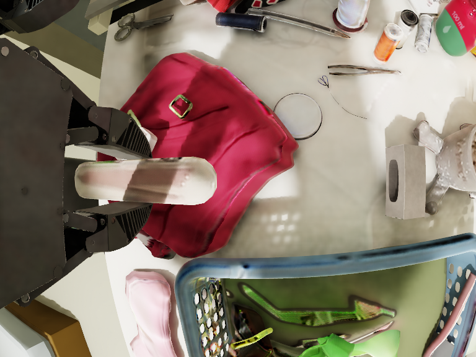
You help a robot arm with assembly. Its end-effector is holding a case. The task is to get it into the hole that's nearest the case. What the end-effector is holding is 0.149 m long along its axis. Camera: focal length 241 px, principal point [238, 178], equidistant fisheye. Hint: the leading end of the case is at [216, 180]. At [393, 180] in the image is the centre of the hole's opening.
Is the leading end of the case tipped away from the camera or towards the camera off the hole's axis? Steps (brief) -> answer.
If it were straight, the case would be seen about 90° from end-on
It's seen about 110° from end-on
Its tail end leans 110 - 90 = 20° away from the camera, so its leading end points towards the camera
Answer: towards
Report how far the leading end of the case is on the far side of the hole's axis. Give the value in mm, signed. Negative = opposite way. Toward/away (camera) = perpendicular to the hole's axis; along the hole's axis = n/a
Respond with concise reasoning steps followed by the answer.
Leading end at [216, 180], hole at [393, 180]
Gap along the axis ≈ 150.1 mm
Pushed straight in, it lands at [395, 180]
Its miss has a component of 1.6 px towards the camera
Scale that way ≈ 0.73 px/mm
Offset = 1.6 / 0.73 = 2.2 mm
Answer: -2.2
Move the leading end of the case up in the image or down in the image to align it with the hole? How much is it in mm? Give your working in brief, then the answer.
Leading end at [216, 180], hole at [393, 180]
Gap along the axis ≈ 150.1 mm
Pushed straight in, it lands at [395, 180]
Its miss has a component of 0.6 px up in the image
Scale that way ≈ 1.16 px/mm
Offset = 0.6 / 1.16 = 0.5 mm
Answer: down, 0.5 mm
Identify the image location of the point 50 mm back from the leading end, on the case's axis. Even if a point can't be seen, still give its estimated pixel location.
[154, 180]
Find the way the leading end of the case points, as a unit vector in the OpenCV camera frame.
[0.97, 0.00, -0.25]
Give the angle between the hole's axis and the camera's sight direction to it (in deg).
48°
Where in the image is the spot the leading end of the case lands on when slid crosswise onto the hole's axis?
[216, 181]
